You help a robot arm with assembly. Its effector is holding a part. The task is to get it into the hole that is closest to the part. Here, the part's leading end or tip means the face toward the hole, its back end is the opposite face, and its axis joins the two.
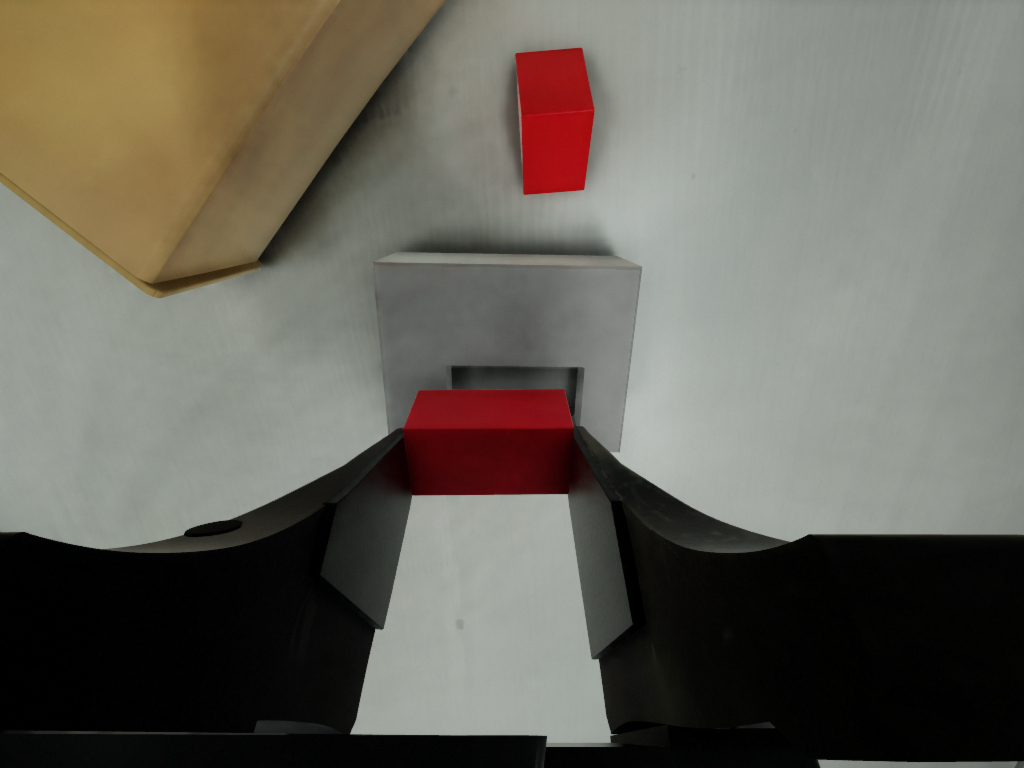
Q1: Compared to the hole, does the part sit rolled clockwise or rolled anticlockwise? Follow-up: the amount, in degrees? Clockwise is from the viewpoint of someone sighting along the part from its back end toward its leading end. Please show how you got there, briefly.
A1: Across its leading end, its midline runs from (421, 420) to (563, 419)
Matched to the hole, that would run from (421, 419) to (563, 420)
So it's rolled about 1° anticlockwise
So: 1° anticlockwise
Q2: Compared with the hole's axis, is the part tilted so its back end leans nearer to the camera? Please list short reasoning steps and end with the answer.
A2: If it were straight, the part would be seen about 26° from end-on
It's seen about 31° from end-on
Its back end leans 31 - 26 = 5° further from the camera, so its leading end points nearer to the camera
So: No
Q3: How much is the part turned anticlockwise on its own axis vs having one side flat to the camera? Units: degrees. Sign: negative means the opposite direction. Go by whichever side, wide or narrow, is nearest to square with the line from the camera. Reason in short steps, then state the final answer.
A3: Across its leading end, its midline runs from (421, 420) to (563, 419)
Square to the camera, that would run from (421, 415) to (562, 424)
So it's rolled about 5° anticlockwise
So: 5
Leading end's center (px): (492, 420)
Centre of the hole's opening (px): (514, 399)
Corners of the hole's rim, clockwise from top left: (446, 365), (584, 367), (579, 432), (448, 430)
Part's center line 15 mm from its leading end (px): (490, 444)
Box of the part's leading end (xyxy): [417, 388, 564, 449]
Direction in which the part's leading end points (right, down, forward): [-0.01, -0.45, 0.90]
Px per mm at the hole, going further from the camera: 2.3
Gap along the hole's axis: 19.4 mm
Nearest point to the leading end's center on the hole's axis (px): (515, 421)
